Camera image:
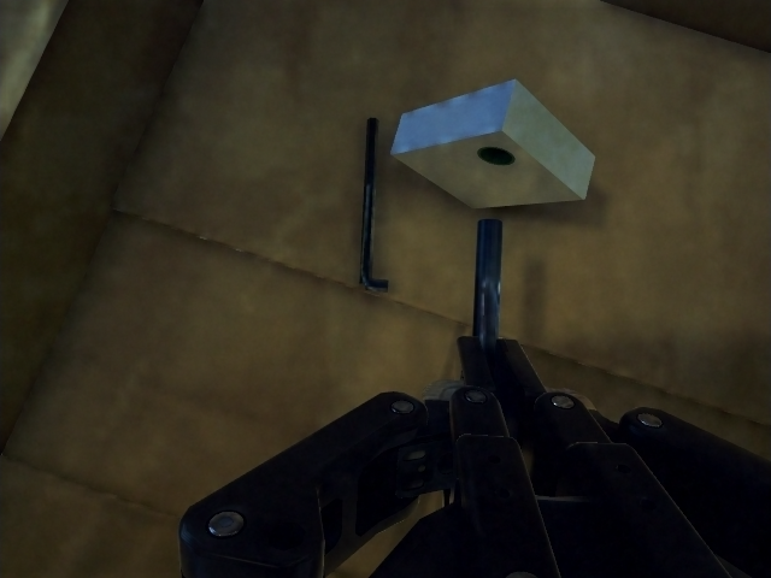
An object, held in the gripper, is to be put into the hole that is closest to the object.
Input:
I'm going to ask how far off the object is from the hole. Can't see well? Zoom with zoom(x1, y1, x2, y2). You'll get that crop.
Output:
zoom(360, 100, 570, 310)
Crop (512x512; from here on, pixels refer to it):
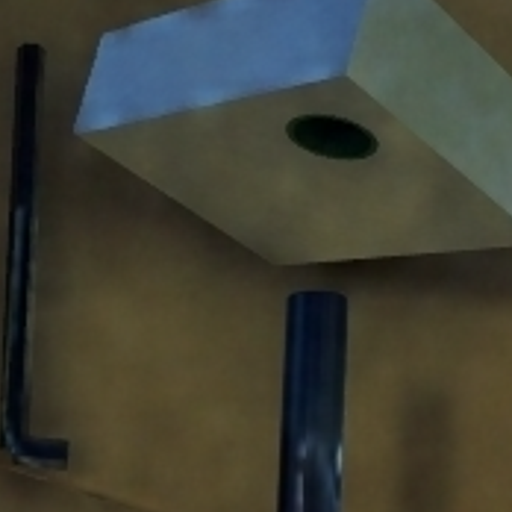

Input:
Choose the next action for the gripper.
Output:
Tilt the object's back end 12° left and 5° toward the camera, pivoting on its leading end. Shift the object 3.8 mm left. Then guide it straight in.

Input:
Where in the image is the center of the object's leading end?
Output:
(317, 296)

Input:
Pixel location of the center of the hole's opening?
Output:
(331, 137)

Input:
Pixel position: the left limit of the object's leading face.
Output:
(286, 295)

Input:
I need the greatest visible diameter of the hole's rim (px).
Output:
81 px

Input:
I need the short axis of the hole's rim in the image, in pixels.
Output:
36 px

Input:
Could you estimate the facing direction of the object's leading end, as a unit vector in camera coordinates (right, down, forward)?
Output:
[0.06, -0.99, 0.10]

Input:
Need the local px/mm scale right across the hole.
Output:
7.2

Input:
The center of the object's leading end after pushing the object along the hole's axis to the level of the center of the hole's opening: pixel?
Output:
(359, 142)

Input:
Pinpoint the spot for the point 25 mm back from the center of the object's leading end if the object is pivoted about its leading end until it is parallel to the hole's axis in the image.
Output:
(270, 471)

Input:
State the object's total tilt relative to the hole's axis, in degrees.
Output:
13°
